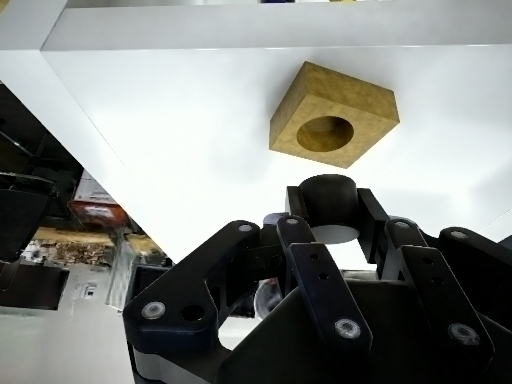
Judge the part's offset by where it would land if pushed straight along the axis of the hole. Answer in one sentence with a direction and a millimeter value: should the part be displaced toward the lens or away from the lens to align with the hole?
It should be displaced 5 mm toward the lens.
